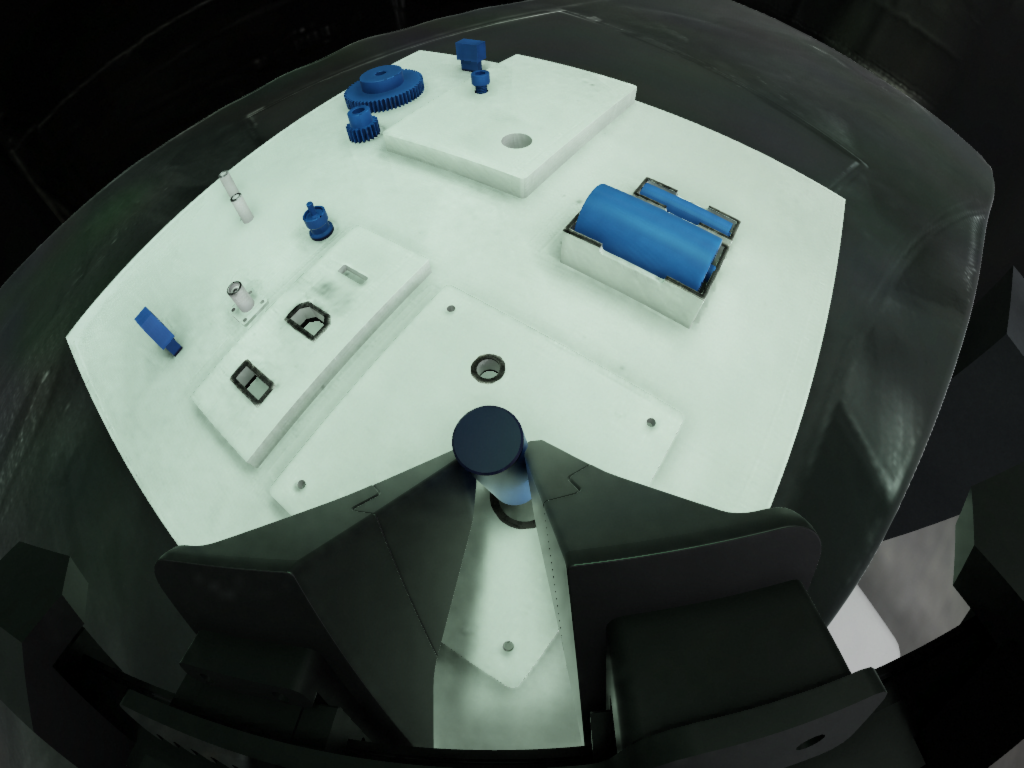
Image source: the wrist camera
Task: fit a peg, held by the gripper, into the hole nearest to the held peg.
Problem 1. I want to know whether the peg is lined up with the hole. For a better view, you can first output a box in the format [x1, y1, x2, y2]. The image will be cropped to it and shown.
[430, 360, 620, 550]
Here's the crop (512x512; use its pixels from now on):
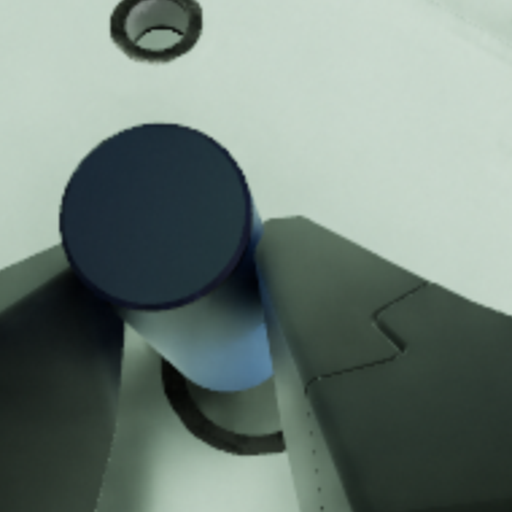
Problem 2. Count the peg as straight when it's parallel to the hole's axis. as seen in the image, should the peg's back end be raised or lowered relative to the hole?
it should be raised.
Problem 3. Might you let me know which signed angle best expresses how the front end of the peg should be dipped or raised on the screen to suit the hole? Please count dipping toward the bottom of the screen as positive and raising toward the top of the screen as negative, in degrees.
+4°
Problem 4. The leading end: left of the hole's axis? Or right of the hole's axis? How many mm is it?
Left, 3 mm
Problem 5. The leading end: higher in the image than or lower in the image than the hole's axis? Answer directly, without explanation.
Higher
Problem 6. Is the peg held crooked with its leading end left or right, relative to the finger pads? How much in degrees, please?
0°
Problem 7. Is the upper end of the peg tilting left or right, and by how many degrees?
Left, 6 degrees
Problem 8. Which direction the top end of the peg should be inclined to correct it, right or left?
It should be inclined to the right.
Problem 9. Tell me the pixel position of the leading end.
(229, 326)
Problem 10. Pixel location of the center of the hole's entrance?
(254, 366)
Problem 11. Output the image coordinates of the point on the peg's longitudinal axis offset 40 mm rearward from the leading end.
(172, 242)
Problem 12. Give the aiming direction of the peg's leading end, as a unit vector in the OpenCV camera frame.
[0.13, 0.39, 0.91]
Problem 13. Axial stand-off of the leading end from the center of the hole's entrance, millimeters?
Can't tell exactly when looking along the axis: about 0 to 11 mm. A look from the side would help.
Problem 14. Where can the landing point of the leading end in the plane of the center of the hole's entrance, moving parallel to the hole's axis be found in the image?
(230, 334)
